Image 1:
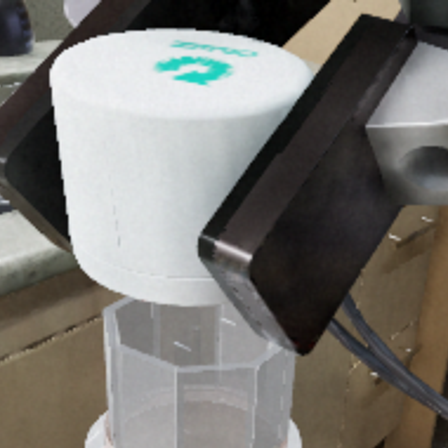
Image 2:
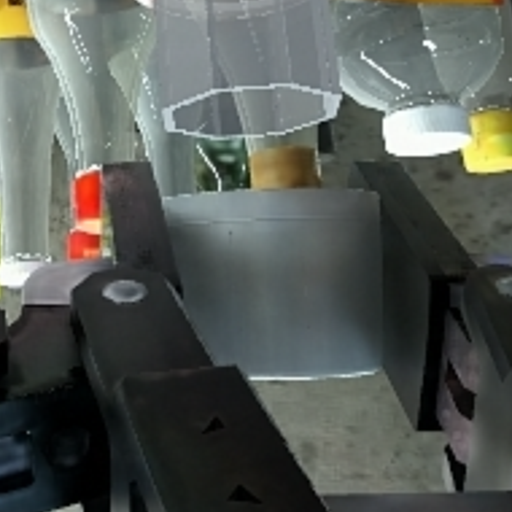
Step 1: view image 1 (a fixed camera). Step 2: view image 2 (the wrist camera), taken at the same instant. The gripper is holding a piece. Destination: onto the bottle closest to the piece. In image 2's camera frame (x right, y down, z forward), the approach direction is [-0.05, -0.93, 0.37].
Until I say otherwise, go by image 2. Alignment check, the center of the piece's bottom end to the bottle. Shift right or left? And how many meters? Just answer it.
Left, 0.0002 m
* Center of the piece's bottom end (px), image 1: (205, 241)
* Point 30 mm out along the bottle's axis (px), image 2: (272, 325)
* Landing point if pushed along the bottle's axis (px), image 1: (203, 322)
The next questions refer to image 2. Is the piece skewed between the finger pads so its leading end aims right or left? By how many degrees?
Left, 1°
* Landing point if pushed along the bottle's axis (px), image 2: (251, 113)
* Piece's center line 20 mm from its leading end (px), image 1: (191, 94)
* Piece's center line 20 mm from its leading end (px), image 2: (271, 346)
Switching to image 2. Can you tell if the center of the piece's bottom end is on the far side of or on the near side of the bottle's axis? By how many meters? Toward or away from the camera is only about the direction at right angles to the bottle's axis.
Near side, 0.0002 m
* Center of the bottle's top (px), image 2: (250, 113)
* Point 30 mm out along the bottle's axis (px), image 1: (205, 113)
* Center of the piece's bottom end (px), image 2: (260, 199)
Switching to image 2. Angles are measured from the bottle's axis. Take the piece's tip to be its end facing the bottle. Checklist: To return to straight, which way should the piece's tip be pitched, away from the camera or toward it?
The tip should be pitched 7° away from the camera.
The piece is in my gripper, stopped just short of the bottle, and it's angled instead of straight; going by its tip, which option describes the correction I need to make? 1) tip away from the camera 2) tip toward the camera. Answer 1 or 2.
1
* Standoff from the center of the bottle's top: 0.0128 m
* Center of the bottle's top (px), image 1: (201, 322)
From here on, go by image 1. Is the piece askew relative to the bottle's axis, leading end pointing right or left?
Right
